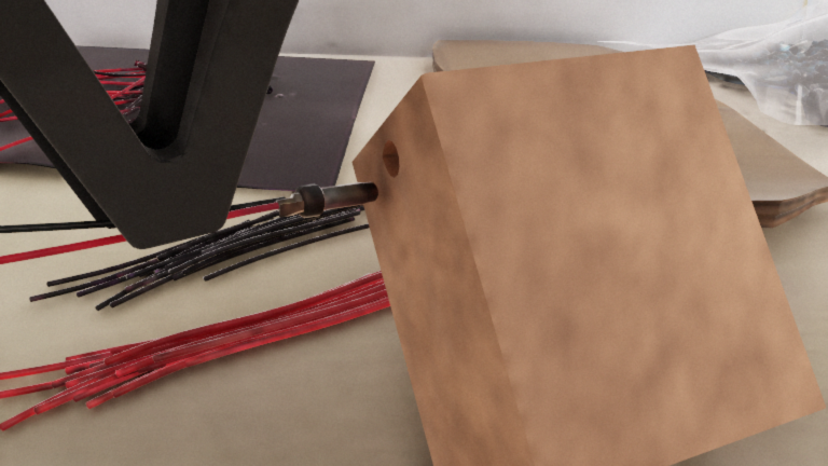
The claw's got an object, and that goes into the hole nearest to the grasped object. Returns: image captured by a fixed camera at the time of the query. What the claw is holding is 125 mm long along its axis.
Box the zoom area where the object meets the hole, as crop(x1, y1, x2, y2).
crop(210, 70, 440, 300)
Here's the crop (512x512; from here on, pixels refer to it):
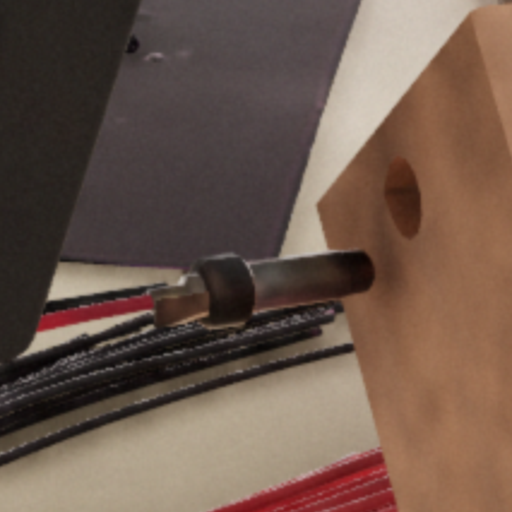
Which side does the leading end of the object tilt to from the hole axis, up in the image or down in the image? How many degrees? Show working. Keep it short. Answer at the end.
Leading end at (368, 269)
20 mm back along its center line: (135, 304)
If it were straight, that would be at (129, 309)
The difference has a component of 4.2 px up in the image
At about 13.13 px/mm, that's 4.2 / 13.13 = 0.3 mm
Its rear end leans asin(0.3 / 20) = 1° that way, so its leading end points down in the image
Final answer: 1° down
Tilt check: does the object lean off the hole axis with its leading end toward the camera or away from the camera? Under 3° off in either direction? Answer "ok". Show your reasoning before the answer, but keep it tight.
Leading end at (368, 269)
20 mm back along its center line: (135, 304)
If it were straight, that would be at (129, 309)
The difference has a component of 6.3 px toward the camera
At about 3.29 px/mm, that's 6.3 / 3.29 = 1.9 mm
Its rear end leans asin(1.9 / 20) = 5° that way, so its leading end points away from the camera
Final answer: away
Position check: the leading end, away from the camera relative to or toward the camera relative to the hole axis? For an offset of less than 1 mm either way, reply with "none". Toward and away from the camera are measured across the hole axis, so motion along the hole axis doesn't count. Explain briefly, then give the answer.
Leading end at (368, 269), hole at (402, 197)
Gap along the axis ≈ 1.5 mm
Pushed straight in, it lands at (384, 267)
Its miss has a component of 28.0 px away from the camera
Scale that way ≈ 4.79 px/mm
Offset = 28.0 / 4.79 = 5.8 mm
Final answer: away
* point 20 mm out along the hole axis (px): (155, 233)
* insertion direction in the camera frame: [0.90, -0.17, 0.40]
